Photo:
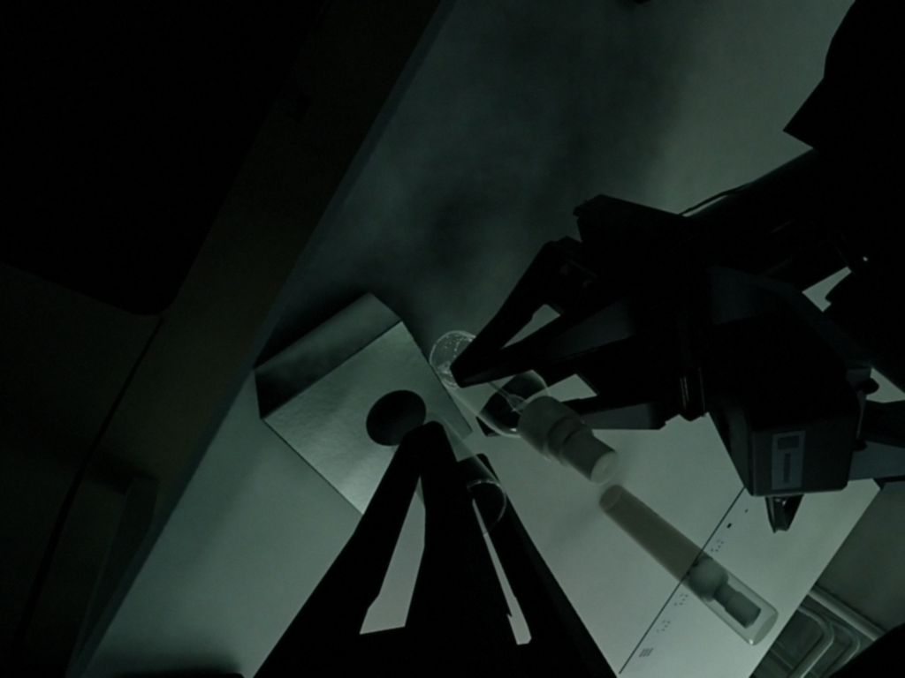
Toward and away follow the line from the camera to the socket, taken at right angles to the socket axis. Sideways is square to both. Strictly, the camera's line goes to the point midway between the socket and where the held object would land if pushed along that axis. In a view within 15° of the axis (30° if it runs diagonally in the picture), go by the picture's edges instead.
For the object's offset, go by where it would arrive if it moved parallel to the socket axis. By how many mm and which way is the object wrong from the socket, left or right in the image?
2.9 mm right

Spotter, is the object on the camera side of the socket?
Yes
